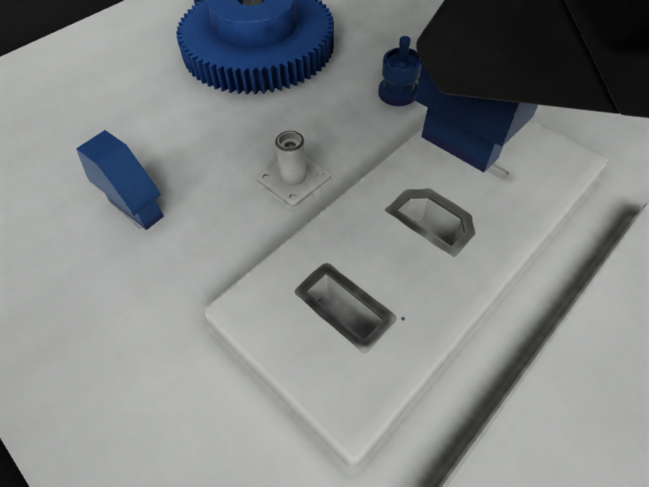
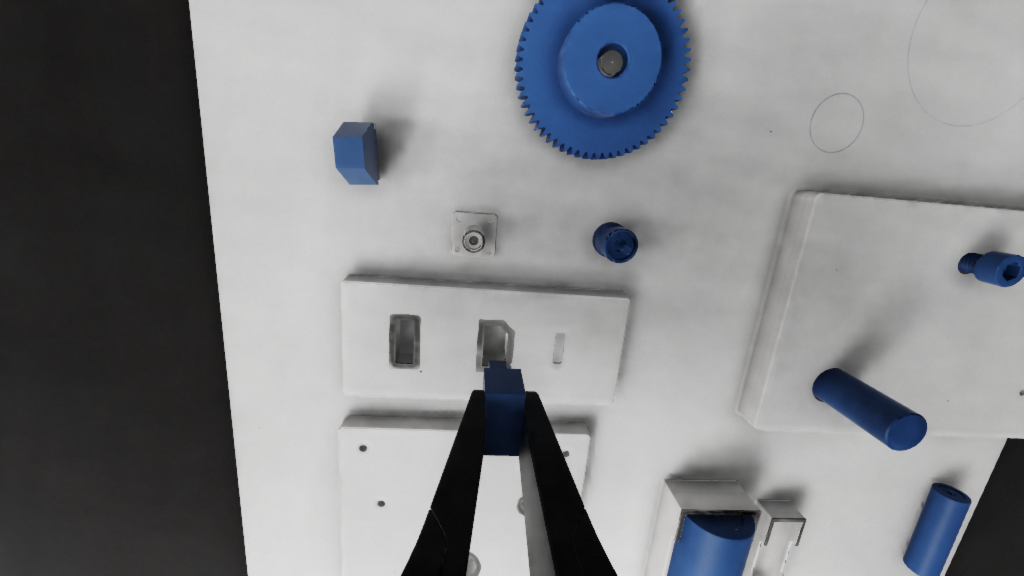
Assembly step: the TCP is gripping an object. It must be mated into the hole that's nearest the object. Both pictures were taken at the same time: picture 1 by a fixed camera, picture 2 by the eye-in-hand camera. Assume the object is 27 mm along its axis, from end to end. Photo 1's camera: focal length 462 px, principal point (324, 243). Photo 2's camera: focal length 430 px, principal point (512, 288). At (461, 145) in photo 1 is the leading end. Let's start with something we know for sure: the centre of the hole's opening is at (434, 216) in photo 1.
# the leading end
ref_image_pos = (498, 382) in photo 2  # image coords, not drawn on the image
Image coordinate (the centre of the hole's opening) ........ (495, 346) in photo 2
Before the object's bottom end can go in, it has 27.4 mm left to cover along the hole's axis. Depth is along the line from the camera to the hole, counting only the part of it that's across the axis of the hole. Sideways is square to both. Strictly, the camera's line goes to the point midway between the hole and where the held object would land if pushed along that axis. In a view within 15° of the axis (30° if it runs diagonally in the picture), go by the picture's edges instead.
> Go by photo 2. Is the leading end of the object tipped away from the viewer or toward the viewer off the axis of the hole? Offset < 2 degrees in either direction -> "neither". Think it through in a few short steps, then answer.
If it were straight, the object would be seen about 28° from end-on
It's seen about 29° from end-on
Its back end leans 29 - 28 = 1° away from the viewer, so its leading end points toward the viewer
=> neither
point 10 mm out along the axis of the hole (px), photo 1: (440, 193)
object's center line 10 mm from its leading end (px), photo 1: (472, 109)
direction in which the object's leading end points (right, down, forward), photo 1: [0.02, 0.57, 0.82]
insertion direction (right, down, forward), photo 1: [0.02, 0.57, 0.82]
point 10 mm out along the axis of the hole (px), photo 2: (496, 356)
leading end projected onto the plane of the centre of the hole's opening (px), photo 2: (495, 350)
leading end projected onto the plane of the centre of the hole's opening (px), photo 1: (439, 219)
